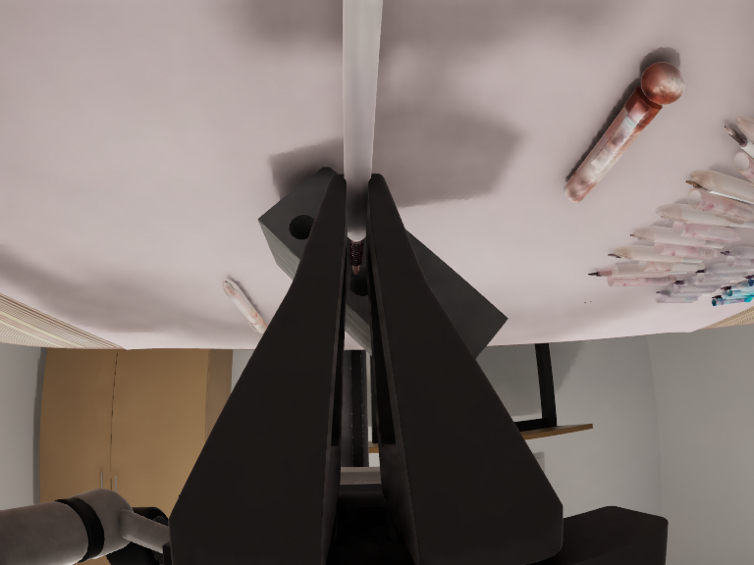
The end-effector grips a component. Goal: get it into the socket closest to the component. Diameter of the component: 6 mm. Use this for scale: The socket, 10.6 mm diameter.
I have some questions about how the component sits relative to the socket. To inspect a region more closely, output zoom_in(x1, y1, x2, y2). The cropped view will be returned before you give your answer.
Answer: zoom_in(300, 220, 410, 330)
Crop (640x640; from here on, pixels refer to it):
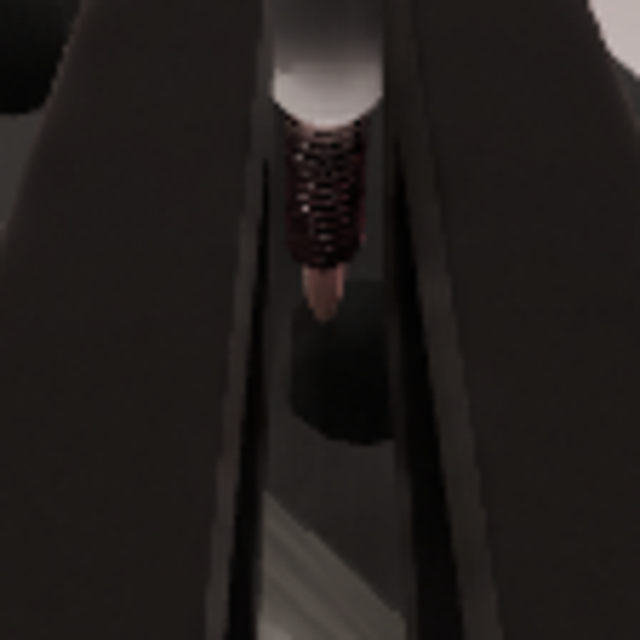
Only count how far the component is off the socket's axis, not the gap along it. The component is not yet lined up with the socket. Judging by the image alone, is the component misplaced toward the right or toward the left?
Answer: Toward the left
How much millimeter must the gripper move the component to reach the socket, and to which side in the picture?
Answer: 2 mm to the right
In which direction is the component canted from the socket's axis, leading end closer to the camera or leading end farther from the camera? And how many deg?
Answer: 7° closer
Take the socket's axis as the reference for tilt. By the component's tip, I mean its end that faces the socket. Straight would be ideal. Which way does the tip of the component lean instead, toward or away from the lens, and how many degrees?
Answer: Toward the lens, 7°
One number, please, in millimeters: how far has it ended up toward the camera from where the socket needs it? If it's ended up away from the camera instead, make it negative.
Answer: +2 mm
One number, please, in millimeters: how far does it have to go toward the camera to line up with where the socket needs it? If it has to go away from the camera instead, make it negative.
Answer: -2 mm
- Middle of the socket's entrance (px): [363, 361]
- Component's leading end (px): [323, 316]
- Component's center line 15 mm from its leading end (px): [325, 166]
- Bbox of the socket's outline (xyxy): [276, 280, 451, 444]
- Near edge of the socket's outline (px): [359, 446]
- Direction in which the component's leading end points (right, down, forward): [-0.05, 0.46, 0.88]
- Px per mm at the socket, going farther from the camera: 15.6
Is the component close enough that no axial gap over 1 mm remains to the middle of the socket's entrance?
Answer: No
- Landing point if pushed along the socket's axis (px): [321, 393]
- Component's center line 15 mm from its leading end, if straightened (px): [327, 198]
